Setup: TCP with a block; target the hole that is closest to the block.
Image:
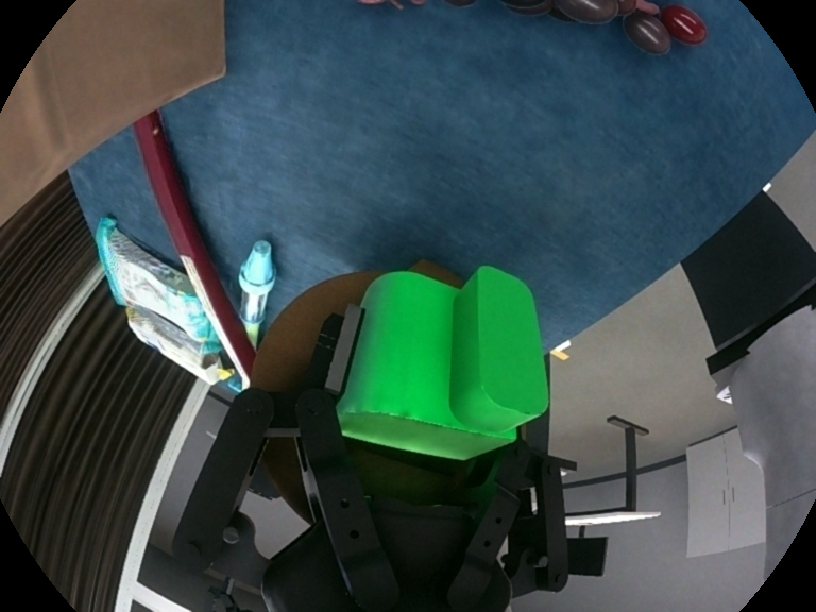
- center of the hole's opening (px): (411, 398)
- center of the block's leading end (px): (408, 384)
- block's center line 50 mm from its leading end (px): (463, 326)
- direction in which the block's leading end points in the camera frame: [-0.37, 0.57, 0.73]
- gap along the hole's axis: 7.4 mm
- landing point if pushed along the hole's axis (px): (401, 388)
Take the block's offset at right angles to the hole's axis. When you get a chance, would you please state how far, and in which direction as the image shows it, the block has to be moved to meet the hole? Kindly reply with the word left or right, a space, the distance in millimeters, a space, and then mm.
right 5.2 mm
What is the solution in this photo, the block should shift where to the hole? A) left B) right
B
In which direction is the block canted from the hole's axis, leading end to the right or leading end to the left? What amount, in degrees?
right, 2°
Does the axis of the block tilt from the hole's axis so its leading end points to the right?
yes
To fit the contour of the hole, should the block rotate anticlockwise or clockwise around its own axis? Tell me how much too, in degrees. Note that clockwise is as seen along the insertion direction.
clockwise, 5°
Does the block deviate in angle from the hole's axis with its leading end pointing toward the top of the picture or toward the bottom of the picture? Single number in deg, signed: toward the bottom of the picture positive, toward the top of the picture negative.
5
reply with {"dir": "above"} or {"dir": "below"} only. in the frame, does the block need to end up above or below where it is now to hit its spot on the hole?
{"dir": "below"}
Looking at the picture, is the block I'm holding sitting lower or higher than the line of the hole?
higher
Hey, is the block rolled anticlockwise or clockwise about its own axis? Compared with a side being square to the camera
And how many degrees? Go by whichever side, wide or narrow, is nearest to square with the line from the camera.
anticlockwise, 33°
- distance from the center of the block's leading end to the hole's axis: 6.9 mm
